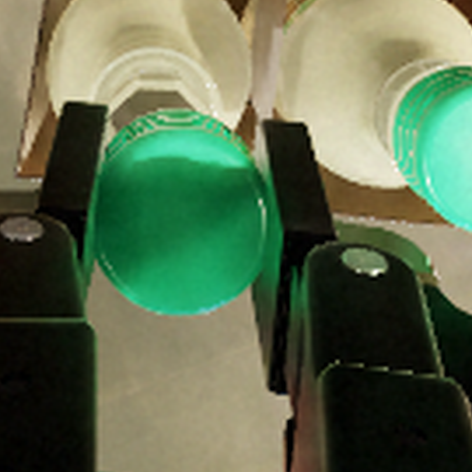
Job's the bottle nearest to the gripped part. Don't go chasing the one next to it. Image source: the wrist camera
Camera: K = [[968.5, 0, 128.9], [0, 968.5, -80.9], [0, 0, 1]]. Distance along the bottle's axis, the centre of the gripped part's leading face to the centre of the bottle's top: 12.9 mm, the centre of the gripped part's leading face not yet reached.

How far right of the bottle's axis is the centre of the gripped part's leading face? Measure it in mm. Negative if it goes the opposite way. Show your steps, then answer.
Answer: Leading end at [176, 191], bottle at [156, 137]
Gap along the axis ≈ 12.9 mm
Pushed straight on, it lands at [172, 169]
Its miss has a component of 16.9 px right
Scale that way ≈ 6.02 px/mm
Offset = 16.9 / 6.02 = 2.8 mm
So: 2.8

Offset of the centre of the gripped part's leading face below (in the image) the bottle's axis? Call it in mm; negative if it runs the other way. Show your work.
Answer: Leading end at [176, 191], bottle at [156, 137]
Gap along the axis ≈ 12.9 mm
Pushed straight on, it lands at [172, 169]
Its miss has a component of 31.6 px down in the image
Scale that way ≈ 6.01 px/mm
Offset = 31.6 / 6.01 = 5.3 mm
So: 5.3

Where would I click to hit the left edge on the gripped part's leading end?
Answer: [92, 191]

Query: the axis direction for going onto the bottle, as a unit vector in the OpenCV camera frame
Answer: [0.00, -0.01, 1.00]

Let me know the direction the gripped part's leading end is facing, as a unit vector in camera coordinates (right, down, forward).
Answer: [0.01, 0.02, 1.00]

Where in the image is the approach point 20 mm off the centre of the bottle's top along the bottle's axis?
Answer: [159, 170]
